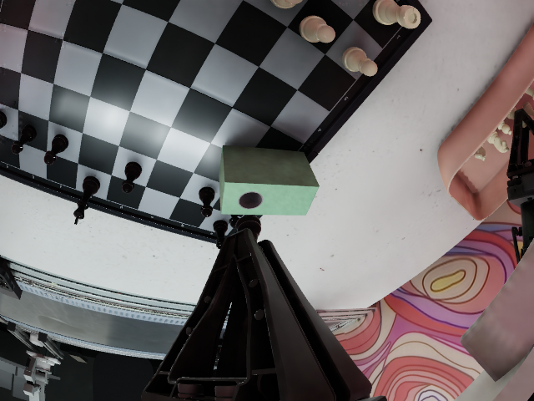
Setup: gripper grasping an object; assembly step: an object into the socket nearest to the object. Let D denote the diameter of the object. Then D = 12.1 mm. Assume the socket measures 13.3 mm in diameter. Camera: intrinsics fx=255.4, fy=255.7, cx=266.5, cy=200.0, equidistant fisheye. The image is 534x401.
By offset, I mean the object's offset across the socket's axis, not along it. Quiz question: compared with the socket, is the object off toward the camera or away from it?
Toward it
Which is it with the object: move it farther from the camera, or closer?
Move it farther from the camera, 10 mm.
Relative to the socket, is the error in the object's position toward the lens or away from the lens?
Toward the lens
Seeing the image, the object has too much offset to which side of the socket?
The left
